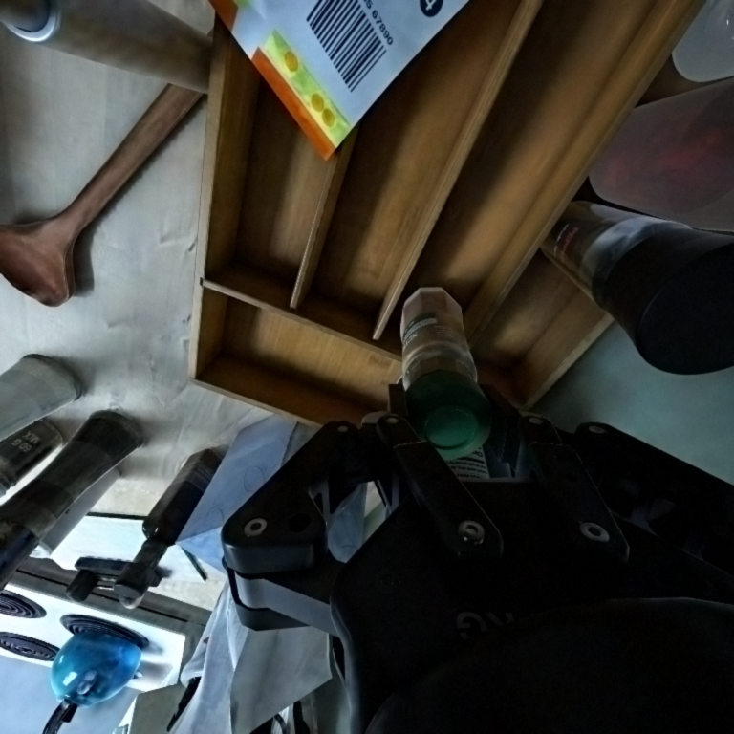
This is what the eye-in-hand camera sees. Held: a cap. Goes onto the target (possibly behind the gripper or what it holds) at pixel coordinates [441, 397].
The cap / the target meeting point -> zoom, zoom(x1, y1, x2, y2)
zoom(400, 320, 520, 440)
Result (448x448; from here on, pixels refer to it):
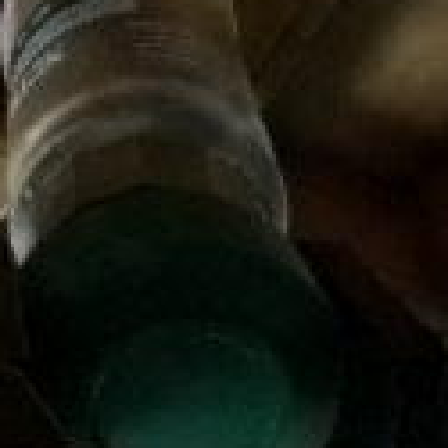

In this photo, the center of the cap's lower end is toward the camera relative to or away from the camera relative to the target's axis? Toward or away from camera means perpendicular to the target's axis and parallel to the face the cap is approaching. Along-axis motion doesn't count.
Toward

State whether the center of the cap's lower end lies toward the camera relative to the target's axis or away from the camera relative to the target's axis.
Toward

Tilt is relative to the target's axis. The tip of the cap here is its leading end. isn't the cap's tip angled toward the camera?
no

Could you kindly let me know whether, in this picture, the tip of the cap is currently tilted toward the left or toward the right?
The tip is tilted toward the left.

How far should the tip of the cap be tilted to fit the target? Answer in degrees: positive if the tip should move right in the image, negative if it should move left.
+6°
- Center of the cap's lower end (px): (155, 325)
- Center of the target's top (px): (152, 288)
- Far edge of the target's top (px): (165, 382)
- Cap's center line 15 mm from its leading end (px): (176, 394)
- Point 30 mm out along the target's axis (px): (173, 446)
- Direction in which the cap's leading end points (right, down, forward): [0.03, -0.44, 0.90]
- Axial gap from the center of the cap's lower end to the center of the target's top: 10 mm
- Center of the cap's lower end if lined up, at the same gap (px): (159, 336)
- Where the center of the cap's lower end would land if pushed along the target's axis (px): (148, 277)
